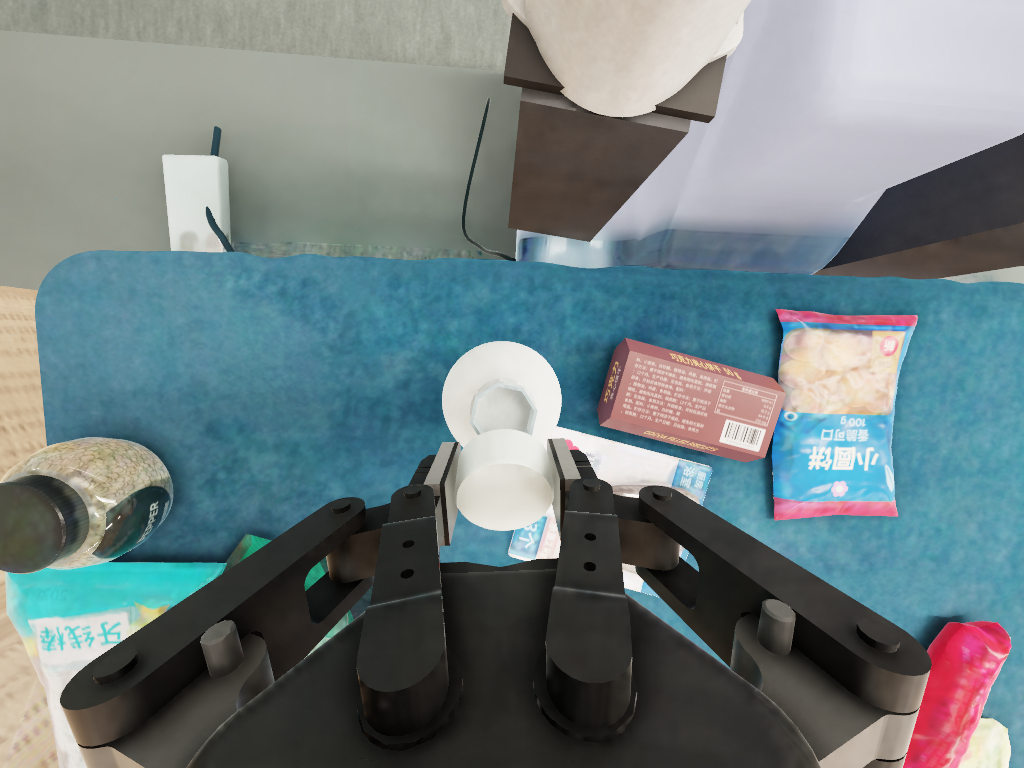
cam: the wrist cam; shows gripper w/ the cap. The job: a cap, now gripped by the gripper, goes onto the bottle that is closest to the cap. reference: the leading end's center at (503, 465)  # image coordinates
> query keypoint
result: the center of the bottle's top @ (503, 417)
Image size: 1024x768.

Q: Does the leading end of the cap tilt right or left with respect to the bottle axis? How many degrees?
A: 0°
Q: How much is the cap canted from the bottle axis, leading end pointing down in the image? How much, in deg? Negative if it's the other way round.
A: -25
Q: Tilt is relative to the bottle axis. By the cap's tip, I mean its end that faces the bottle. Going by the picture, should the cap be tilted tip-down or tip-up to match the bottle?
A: tip-down
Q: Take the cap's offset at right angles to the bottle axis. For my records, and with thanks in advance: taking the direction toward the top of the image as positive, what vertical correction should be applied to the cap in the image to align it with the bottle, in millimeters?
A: +15.6 mm
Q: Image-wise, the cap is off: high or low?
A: Low
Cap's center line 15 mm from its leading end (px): (504, 494)
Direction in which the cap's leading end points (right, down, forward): [-0.04, -0.51, 0.86]
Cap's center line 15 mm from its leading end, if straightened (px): (504, 478)
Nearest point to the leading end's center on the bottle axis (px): (504, 426)
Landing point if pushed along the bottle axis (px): (502, 451)
